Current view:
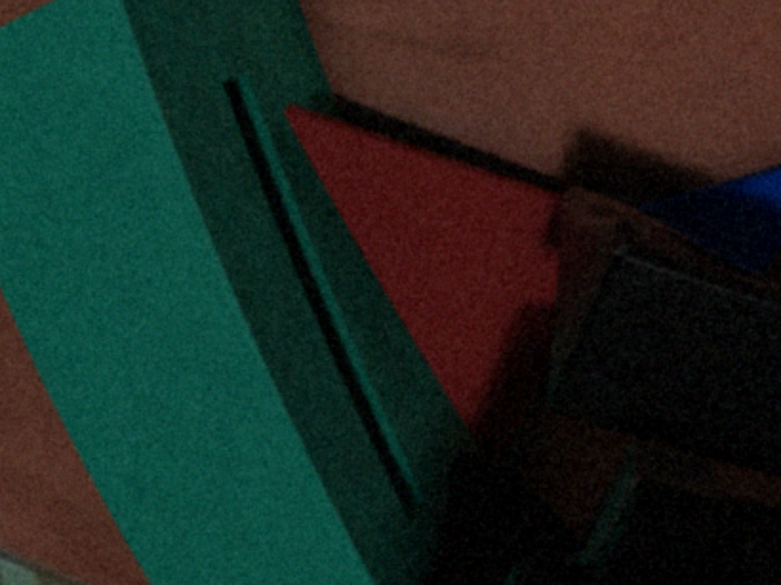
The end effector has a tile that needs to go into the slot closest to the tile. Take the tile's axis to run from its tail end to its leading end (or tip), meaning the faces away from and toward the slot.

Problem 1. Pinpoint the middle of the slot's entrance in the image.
(326, 310)
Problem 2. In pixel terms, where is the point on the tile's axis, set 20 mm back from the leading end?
(492, 263)
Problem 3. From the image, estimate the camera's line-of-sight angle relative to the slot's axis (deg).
60°
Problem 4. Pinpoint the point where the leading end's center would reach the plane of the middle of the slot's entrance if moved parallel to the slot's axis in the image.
(359, 313)
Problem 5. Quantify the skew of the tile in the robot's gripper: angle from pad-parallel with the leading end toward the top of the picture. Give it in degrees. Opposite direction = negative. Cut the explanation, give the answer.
-45
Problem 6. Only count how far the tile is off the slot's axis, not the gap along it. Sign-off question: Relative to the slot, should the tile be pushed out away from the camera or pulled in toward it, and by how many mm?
In toward the camera, 11.7 mm
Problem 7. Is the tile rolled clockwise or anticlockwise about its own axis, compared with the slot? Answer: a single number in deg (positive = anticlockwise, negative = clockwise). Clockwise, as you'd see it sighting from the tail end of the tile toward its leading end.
+9
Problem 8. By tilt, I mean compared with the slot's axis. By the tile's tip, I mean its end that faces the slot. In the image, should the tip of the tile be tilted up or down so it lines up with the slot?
up
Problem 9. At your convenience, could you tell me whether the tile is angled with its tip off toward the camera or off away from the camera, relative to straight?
Toward
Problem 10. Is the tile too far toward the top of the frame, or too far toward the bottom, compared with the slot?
Too far toward the bottom
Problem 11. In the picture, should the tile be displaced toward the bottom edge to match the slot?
No
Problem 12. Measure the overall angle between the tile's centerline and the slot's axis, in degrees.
13°
